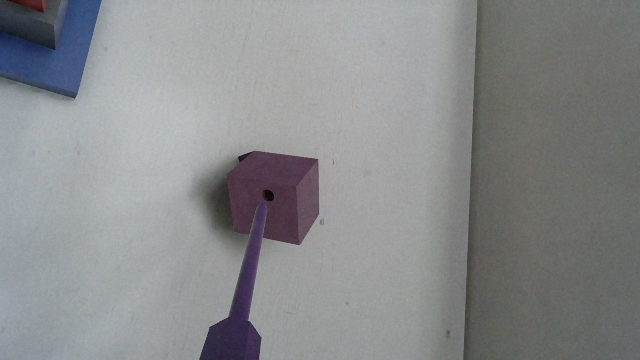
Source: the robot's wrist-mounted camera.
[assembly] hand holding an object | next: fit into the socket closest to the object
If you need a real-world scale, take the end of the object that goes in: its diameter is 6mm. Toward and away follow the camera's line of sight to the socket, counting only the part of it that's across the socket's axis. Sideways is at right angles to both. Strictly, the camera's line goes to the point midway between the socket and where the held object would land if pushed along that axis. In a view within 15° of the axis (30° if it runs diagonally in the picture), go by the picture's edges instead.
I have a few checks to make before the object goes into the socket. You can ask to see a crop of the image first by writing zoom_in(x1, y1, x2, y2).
zoom_in(200, 160, 300, 260)
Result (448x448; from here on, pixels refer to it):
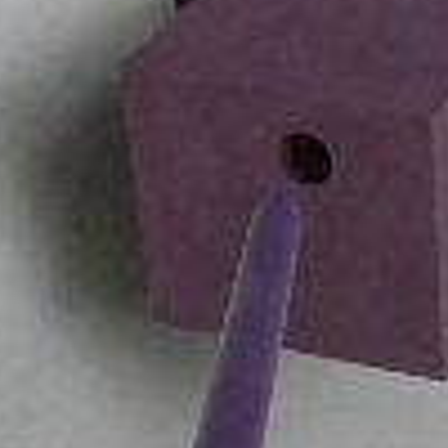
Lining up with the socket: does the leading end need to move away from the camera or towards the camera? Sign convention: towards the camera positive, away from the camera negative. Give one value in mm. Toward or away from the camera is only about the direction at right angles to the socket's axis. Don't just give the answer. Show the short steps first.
Leading end at (283,188), socket at (304,159)
Gap along the axis ≈ 12.4 mm
Pushed straight in, it lands at (325,142)
Its miss has a component of 26.3 px towards the camera
Scale that way ≈ 5.86 px/mm
Offset = 26.3 / 5.86 = 4.5 mm
=> -4.5
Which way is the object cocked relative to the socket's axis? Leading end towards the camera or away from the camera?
Away
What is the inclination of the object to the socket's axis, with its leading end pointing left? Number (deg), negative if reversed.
9
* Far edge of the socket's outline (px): (288,176)
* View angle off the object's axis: 18°
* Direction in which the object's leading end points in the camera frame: [-0.07, -0.25, 0.97]
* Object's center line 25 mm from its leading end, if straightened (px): (188,296)
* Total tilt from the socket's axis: 26°
